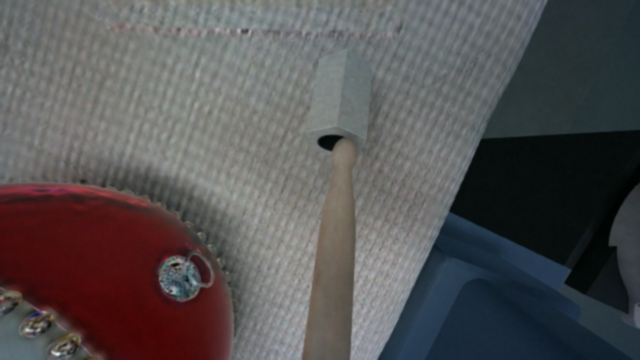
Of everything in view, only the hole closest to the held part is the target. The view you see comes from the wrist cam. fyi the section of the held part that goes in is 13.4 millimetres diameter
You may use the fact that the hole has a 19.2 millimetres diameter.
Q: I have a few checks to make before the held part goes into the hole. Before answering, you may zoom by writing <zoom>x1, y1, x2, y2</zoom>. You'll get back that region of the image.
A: <zoom>270, 90, 420, 240</zoom>
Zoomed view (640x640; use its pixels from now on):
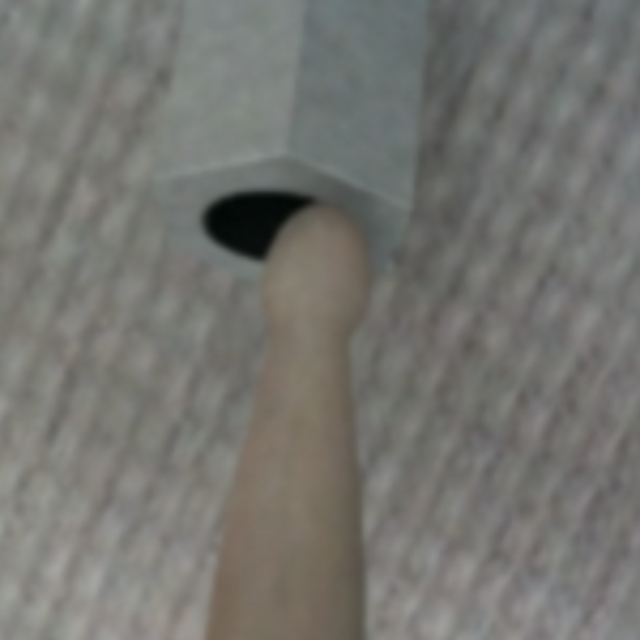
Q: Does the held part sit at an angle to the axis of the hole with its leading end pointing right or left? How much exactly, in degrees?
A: 0°
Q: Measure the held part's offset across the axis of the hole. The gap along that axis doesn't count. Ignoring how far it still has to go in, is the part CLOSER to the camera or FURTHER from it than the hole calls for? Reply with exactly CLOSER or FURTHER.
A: CLOSER
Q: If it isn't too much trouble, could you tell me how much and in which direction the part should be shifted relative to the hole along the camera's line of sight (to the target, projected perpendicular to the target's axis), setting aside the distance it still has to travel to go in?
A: 6.5 mm away from the camera
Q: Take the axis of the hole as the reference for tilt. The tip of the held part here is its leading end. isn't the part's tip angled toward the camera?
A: no
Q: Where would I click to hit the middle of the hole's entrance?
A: (278, 230)
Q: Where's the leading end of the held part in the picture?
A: (325, 214)
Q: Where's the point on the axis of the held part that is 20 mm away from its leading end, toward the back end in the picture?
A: (312, 343)
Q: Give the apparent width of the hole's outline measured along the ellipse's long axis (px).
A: 145
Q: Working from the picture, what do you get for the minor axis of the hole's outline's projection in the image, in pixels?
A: 68
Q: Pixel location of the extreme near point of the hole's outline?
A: (281, 193)
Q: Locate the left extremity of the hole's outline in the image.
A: (206, 222)
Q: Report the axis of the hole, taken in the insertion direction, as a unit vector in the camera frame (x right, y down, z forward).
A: [0.14, -0.94, 0.33]
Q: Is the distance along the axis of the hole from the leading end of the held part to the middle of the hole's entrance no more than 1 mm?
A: Yes
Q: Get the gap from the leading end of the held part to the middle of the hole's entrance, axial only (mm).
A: 0.5
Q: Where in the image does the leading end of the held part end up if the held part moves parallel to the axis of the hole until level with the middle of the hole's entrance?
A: (325, 210)
